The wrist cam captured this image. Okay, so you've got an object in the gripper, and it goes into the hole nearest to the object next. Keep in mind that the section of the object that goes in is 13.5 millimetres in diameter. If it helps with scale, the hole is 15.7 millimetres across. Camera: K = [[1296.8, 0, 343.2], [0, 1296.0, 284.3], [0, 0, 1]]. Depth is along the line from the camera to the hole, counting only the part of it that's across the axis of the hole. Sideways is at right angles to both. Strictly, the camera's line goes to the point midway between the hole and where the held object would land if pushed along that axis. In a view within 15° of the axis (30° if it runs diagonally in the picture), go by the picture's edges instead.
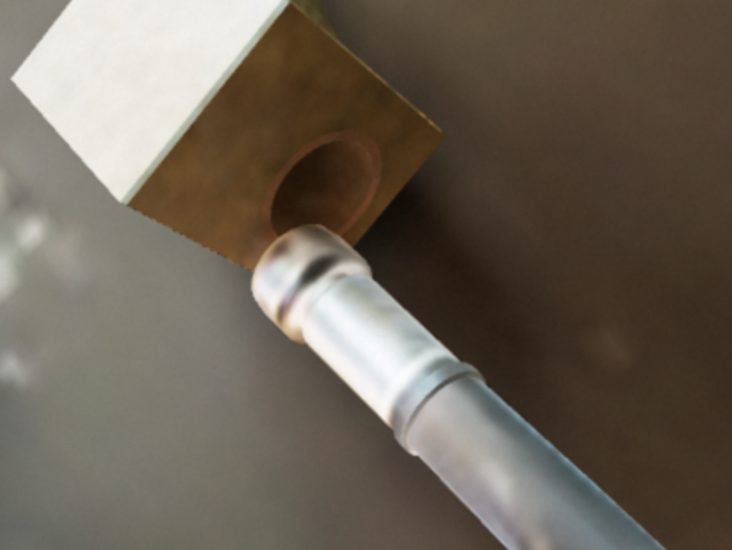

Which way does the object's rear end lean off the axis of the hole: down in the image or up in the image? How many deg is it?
Up, 1°

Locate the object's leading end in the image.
[289, 262]

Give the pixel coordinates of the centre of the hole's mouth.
[323, 193]

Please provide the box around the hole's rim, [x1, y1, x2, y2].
[270, 139, 373, 245]

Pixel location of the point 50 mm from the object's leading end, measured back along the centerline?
[557, 522]

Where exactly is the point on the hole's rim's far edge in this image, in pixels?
[348, 221]

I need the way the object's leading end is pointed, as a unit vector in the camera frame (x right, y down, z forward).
[-0.59, -0.56, 0.58]

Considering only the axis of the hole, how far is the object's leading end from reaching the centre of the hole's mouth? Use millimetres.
1.3 mm

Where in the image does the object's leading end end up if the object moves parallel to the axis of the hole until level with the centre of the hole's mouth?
[283, 256]

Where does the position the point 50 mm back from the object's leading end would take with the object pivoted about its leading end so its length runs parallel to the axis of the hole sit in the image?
[550, 531]
